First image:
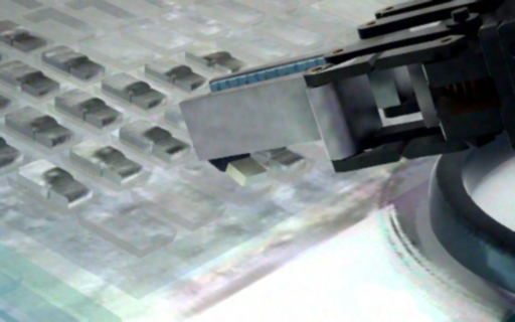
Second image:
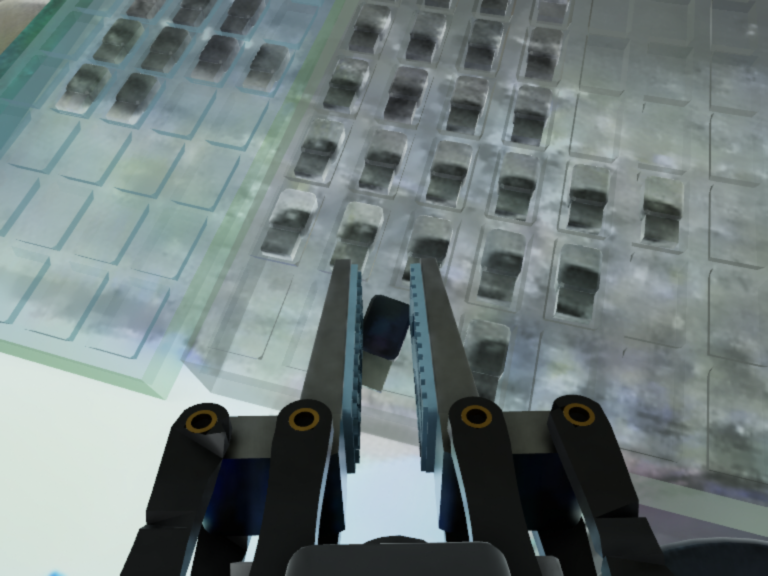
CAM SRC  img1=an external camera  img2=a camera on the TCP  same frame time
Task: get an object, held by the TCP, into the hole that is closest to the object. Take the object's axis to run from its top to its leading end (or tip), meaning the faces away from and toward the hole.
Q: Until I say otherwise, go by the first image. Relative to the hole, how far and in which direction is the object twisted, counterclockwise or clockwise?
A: It's twisted 6° clockwise.

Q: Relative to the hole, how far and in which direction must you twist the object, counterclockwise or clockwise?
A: Twist it 6° counterclockwise.

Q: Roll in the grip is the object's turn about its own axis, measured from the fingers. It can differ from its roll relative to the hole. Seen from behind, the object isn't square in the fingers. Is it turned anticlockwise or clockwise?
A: clockwise

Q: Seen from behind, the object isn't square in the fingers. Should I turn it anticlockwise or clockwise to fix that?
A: anticlockwise

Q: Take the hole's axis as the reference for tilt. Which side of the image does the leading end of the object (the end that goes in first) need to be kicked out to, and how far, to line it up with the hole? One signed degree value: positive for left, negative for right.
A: -12°

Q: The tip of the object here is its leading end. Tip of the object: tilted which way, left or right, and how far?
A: 12° to the left

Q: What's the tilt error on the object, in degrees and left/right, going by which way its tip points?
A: 12° left

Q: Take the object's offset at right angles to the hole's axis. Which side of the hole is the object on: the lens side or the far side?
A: the lens side

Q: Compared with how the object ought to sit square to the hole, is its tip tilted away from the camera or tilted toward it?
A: Away from the camera

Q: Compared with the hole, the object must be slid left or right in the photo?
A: Left

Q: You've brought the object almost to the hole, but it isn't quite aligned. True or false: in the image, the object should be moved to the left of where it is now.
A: True

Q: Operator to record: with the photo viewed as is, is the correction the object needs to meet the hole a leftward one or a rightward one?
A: Leftward
